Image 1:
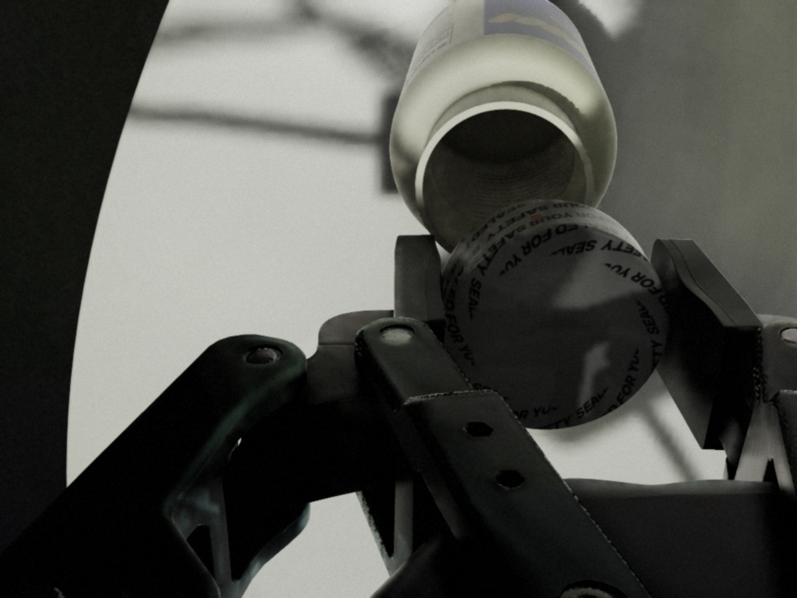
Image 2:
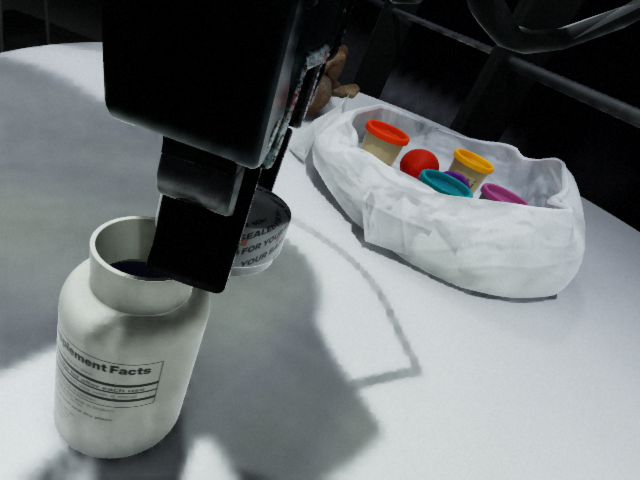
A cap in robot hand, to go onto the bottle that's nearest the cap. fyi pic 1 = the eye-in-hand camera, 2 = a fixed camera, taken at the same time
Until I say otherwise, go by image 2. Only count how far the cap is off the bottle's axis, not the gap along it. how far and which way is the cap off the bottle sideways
20.1 mm right

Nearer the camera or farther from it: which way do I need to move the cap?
Nearer the camera.

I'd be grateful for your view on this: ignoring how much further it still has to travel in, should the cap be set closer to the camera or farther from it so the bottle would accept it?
closer

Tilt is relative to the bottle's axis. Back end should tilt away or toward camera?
toward

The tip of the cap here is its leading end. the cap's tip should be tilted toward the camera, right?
no

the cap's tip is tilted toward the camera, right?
yes
